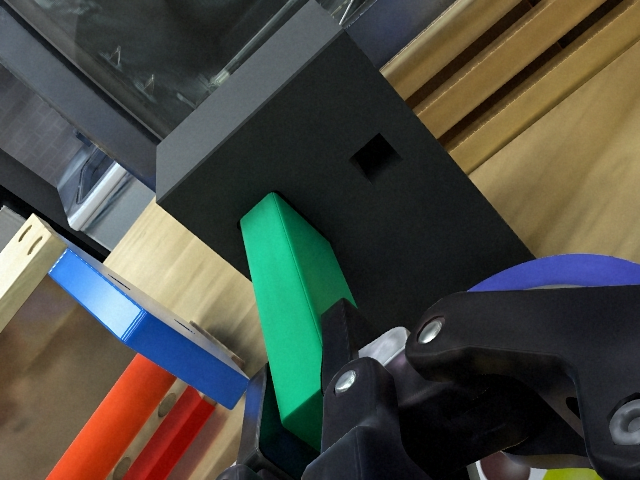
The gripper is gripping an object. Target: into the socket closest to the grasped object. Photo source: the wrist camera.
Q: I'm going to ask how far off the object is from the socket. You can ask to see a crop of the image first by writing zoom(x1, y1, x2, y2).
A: zoom(140, 70, 440, 370)
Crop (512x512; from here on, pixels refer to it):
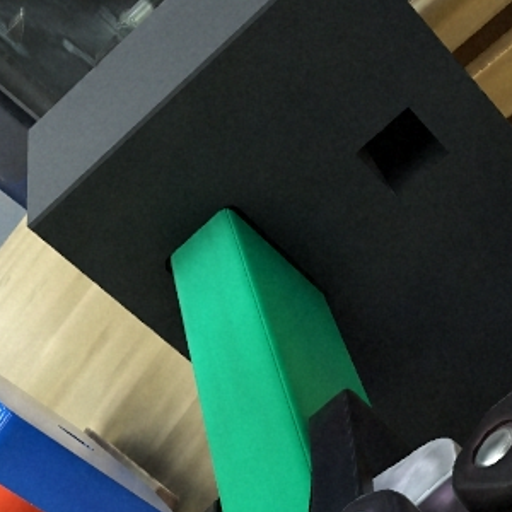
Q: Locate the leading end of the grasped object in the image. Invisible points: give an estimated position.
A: [249, 279]
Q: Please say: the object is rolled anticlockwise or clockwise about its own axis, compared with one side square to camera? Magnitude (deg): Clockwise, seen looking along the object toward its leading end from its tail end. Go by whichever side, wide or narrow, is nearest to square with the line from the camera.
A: anticlockwise, 27 deg
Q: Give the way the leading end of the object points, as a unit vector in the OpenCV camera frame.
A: [-0.19, -0.47, 0.86]
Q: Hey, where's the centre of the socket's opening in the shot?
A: [252, 284]
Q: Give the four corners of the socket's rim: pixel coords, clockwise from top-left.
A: [159, 264], [231, 200], [340, 303], [271, 362]
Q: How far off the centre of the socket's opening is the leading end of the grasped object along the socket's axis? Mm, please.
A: 0.9 mm
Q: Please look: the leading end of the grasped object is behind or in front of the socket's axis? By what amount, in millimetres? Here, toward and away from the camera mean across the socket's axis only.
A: in front, 1.9 mm
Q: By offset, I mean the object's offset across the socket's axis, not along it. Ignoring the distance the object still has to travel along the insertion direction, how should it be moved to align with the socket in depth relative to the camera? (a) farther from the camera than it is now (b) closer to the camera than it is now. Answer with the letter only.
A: a
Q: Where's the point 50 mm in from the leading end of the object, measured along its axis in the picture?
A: [298, 433]
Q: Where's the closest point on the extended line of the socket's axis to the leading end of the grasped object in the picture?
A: [253, 287]
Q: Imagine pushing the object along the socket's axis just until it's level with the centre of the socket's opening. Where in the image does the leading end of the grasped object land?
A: [248, 276]
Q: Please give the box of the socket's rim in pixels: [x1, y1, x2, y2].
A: [159, 200, 340, 362]
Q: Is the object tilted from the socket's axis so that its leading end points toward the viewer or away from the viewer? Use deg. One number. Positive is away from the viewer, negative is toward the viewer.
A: 0
